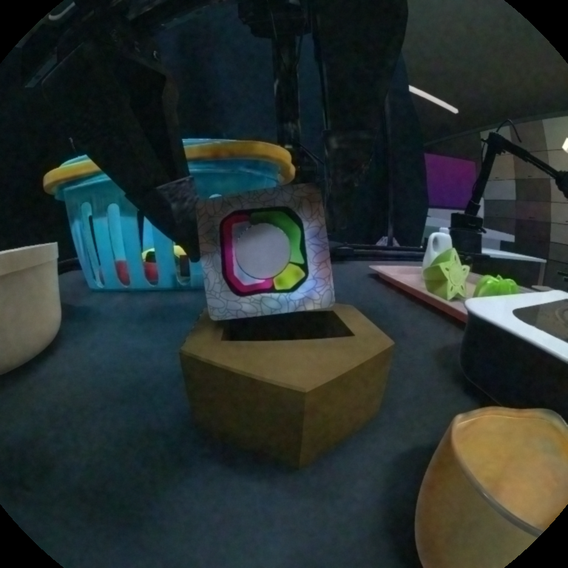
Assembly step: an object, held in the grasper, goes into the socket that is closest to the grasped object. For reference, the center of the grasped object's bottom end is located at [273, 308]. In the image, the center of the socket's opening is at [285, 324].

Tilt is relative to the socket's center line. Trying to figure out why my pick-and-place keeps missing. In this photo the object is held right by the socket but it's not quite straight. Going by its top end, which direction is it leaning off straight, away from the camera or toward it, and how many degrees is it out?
Away from the camera, 8.8°

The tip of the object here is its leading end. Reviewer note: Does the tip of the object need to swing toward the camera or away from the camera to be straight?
The tip needs to swing 8.8° away from the camera.

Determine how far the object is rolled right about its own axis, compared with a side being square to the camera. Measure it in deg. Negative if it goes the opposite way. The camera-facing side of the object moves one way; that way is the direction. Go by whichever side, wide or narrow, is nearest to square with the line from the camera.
-5.1

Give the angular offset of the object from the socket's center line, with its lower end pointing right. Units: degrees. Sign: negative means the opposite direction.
8.1

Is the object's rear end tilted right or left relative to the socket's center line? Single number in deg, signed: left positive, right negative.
8.1

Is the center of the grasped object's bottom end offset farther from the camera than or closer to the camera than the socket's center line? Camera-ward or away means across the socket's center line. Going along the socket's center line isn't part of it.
farther

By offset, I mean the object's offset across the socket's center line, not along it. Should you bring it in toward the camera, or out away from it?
In toward the camera

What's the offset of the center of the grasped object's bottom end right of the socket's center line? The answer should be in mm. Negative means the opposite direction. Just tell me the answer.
-4

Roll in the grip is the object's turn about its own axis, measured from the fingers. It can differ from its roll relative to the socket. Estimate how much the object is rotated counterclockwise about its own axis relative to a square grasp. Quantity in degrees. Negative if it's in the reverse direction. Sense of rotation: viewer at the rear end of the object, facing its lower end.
8.2

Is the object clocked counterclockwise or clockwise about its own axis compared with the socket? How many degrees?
7.2° clockwise

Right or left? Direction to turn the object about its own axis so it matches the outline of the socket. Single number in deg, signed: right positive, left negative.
7.2
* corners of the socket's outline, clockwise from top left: [228, 312], [332, 310], [356, 336], [220, 341]
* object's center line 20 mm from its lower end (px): [265, 247]
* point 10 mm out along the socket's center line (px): [286, 293]
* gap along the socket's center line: 4 mm
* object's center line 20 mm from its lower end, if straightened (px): [274, 246]
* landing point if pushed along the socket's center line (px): [273, 320]
